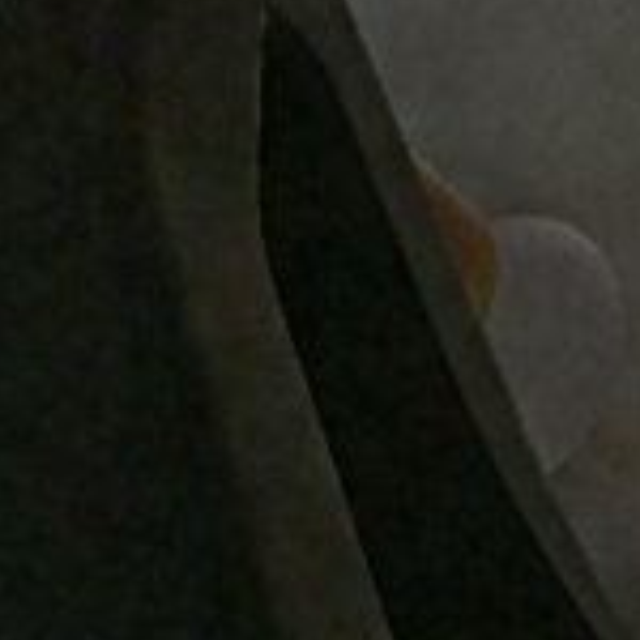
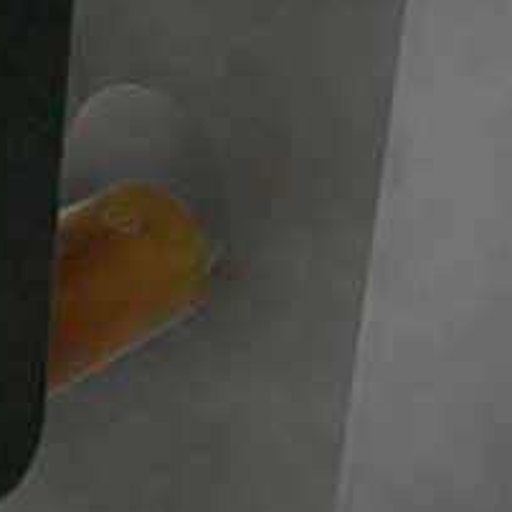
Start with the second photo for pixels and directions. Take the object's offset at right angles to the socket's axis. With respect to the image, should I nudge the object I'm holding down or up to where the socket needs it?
up
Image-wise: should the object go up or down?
Up
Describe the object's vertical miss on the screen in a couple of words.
Too far down
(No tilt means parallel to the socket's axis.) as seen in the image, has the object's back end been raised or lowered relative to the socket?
it's been lowered.
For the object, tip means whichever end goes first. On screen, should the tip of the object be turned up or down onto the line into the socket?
down
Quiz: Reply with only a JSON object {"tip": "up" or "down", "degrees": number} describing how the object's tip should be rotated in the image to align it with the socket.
{"tip": "down", "degrees": 3}
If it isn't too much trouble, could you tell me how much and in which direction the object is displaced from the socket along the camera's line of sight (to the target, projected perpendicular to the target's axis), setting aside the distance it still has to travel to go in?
1 mm toward the camera
